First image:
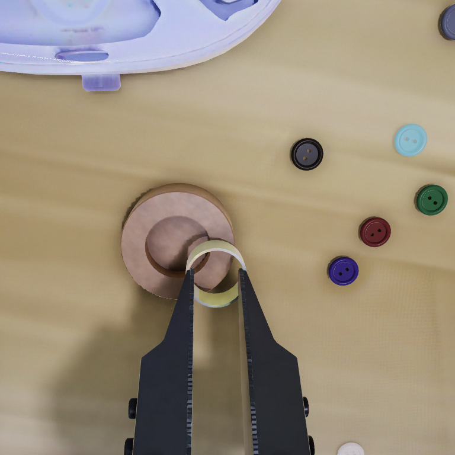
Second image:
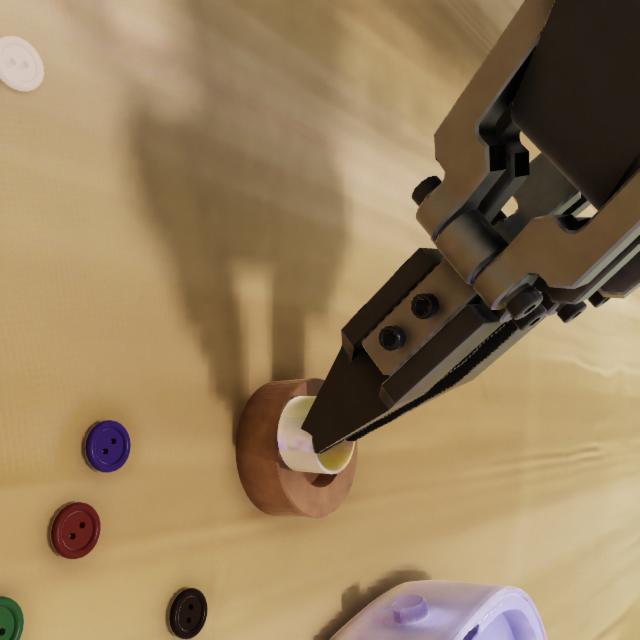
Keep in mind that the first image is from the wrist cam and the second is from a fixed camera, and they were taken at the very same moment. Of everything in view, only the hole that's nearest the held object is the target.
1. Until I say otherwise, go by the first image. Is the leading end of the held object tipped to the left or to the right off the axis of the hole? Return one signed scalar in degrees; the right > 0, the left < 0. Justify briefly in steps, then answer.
Leading end at [215, 268]
10 mm back along its center line: [216, 277]
If it were straight, that would be at [216, 279]
The difference has a component of 0.3 px to the right
At about 3.16 px/mm, that's 0.3 / 3.16 = 0.1 mm
Its rear end leans asin(0.1 / 10) = 1° that way, so its leading end points to the left
Answer: -1

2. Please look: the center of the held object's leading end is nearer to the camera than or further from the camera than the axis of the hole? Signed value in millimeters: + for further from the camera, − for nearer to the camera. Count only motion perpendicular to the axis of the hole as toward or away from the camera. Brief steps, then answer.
The first image: leading end at [215, 268], hole at [178, 247]
The second image: leading end at [300, 433], hole at [320, 446]
Let g be the gap along the axis, d the offset away from the first image's camera, and s the offset to the right in the first image
s ≈ 12.8 mm
In the first image it looks 5.0 mm out along the axis: 0.31 g + 0.94 d - 0.12 s = 5.0
In the second image it looks -5.2 mm out along the axis: 0.81 g - 0.09 d - 0.58 s = -5.2
Solving: g = 3.4 mm, d = 5.8 mm
Answer: 5.8

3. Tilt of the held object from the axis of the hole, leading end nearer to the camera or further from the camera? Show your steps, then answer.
If it were straight, the held object would be seen about 21° from end-on
It's seen about 17° from end-on
Its rear end leans 21 - 17 = 4° nearer to the camera, so its leading end points further from the camera
Answer: further

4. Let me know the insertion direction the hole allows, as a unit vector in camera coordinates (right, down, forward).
[-0.05, -0.27, 0.96]

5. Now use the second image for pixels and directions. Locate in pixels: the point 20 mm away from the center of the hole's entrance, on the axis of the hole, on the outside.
[382, 445]

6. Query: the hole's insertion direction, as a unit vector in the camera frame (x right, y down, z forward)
[-0.81, 0.12, 0.57]

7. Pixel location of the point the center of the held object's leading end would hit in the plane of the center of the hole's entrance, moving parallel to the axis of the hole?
[290, 433]

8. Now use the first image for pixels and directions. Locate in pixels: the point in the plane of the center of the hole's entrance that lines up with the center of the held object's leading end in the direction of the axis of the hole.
[215, 264]

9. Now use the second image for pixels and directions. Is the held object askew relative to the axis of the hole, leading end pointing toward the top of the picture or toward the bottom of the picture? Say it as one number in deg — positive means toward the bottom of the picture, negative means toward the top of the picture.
-4

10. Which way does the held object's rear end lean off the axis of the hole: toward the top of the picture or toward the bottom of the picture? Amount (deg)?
down, 4 degrees

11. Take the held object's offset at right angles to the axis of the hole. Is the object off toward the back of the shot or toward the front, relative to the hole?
Toward the front

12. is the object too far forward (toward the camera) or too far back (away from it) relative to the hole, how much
too far forward, 13.5 mm
